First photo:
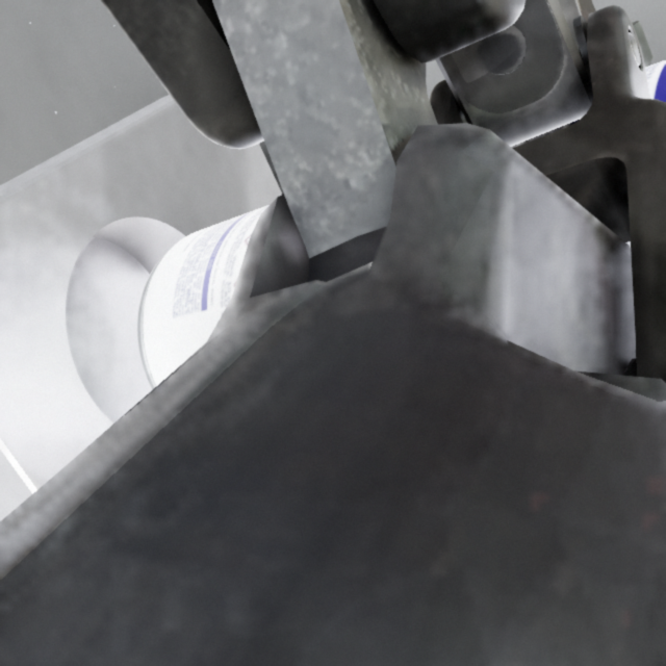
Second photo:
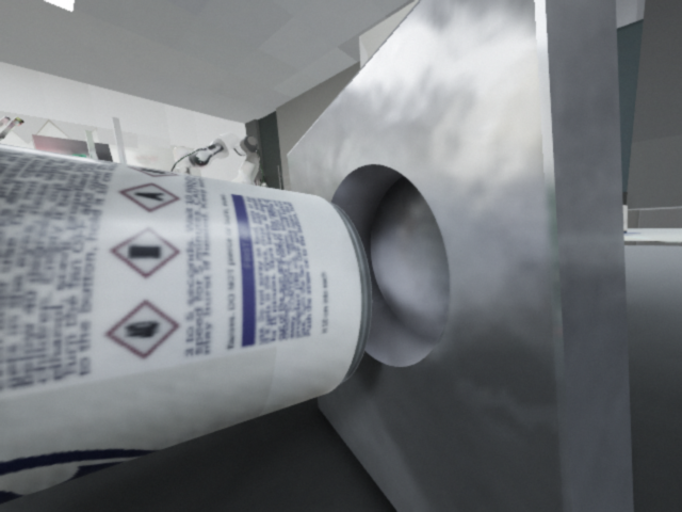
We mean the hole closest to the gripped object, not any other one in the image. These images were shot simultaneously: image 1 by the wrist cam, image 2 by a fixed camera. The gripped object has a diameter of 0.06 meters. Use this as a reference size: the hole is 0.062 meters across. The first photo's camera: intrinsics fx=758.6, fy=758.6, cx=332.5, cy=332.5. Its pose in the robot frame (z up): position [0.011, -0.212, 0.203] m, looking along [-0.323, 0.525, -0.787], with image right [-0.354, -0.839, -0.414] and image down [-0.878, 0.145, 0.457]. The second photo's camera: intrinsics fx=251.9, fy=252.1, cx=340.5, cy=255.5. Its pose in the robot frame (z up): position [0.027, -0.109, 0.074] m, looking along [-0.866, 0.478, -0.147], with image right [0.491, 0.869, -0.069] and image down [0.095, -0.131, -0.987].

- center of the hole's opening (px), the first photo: (159, 328)
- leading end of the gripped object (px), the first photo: (226, 338)
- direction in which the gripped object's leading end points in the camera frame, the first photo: [-0.74, 0.14, 0.66]
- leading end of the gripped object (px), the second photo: (315, 289)
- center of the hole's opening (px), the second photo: (366, 266)
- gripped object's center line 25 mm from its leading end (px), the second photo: (234, 295)
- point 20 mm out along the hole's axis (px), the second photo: (308, 277)
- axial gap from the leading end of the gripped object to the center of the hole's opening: 1.45 cm
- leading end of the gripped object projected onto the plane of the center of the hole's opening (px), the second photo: (352, 281)
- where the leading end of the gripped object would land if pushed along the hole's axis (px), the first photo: (187, 345)
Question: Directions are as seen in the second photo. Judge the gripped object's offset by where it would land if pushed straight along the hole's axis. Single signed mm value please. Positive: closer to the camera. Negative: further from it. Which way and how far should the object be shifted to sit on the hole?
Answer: 10.6
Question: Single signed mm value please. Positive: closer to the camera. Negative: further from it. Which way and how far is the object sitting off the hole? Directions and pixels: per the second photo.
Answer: -10.6
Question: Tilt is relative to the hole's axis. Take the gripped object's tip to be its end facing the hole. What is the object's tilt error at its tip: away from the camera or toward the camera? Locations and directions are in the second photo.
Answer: The tip is off by 6° away from the camera.
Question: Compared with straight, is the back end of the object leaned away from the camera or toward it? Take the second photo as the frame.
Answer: Toward the camera
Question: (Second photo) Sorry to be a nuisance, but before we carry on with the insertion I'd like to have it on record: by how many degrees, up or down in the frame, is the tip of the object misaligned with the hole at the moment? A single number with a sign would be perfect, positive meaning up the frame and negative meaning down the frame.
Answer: -7°
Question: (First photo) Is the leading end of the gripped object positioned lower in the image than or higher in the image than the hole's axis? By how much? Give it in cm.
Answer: lower, 0.63 cm
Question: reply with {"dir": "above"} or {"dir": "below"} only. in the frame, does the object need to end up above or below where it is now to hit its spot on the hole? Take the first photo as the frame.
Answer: {"dir": "above"}
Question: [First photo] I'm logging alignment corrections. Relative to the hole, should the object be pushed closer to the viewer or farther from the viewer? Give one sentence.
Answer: It should be pushed closer to the viewer.
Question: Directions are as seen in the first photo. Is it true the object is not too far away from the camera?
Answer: No
